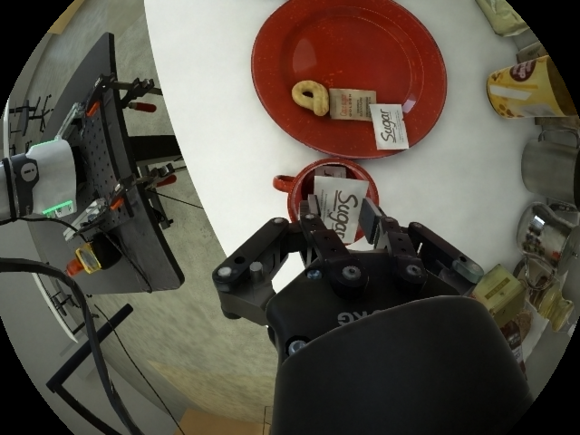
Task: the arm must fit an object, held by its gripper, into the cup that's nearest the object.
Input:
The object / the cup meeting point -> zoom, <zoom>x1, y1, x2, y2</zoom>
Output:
<zoom>260, 120, 410, 270</zoom>
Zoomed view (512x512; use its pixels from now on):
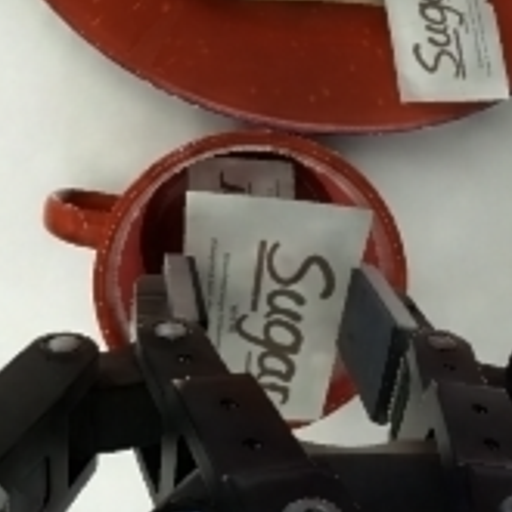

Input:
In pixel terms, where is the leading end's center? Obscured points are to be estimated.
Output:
(259, 320)

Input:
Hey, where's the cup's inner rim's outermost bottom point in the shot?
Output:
(242, 427)

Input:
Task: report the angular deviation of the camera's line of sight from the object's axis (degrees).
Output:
33

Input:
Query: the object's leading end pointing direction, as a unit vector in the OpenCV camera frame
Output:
[0.12, -0.55, 0.83]

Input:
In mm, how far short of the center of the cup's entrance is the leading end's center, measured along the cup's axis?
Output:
Can't tell exactly from this far: about 26 to 47 mm. A closer look would settle it.

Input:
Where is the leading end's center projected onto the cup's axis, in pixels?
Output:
(258, 328)

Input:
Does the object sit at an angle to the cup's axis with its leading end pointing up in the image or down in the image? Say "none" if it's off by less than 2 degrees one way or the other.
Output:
up

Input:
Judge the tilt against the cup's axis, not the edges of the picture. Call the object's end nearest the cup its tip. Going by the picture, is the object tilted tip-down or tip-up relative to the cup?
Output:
tip-up

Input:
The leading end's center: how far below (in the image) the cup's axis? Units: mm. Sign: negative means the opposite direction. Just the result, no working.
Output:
-1.9

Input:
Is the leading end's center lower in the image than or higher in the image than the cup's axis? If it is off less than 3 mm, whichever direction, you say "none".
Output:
none

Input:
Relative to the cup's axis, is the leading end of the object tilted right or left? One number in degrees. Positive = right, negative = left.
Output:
-2

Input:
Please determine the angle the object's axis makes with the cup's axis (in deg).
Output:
15
